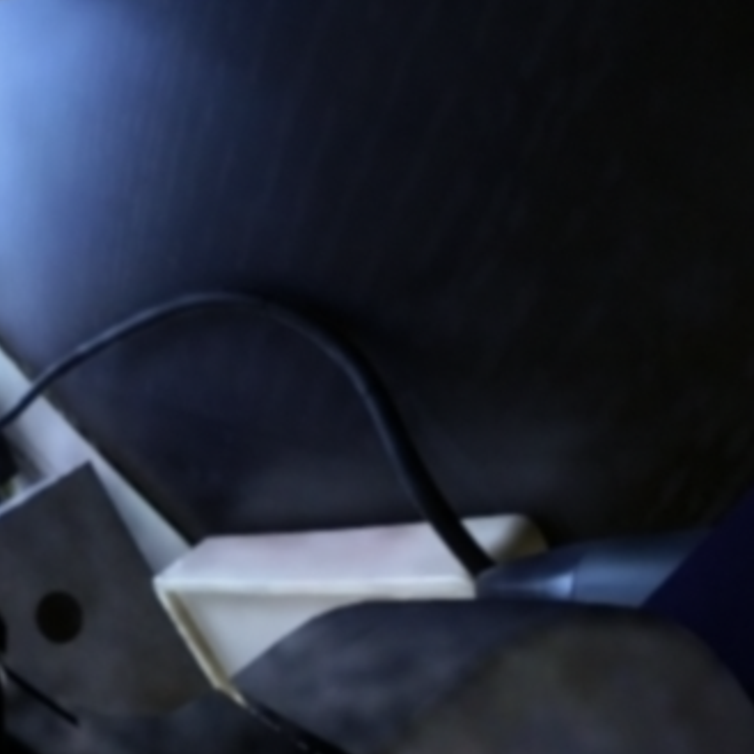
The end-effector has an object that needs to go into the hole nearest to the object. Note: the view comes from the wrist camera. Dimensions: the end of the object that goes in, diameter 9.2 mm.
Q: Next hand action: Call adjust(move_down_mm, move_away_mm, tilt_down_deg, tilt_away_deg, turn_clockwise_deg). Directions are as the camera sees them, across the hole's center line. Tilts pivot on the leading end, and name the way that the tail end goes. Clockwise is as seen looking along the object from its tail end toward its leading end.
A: adjust(0.5, 0.1, -3, 15, 0)

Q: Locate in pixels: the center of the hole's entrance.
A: x=59, y=617

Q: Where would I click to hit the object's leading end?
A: x=489, y=589

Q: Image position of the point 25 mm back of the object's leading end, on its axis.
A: x=636, y=587

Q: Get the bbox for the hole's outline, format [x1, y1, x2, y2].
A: [35, 591, 83, 643]

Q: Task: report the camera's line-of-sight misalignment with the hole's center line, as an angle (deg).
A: 18.7 degrees

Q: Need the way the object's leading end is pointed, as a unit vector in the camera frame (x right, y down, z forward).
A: [-0.60, 0.19, 0.78]

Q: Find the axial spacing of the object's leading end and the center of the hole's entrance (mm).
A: 143.5 mm

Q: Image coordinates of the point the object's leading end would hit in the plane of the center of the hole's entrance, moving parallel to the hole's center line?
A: x=58, y=615

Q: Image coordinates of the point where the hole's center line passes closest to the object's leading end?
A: x=490, y=593

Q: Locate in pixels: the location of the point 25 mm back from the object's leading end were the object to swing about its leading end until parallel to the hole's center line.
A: x=682, y=567
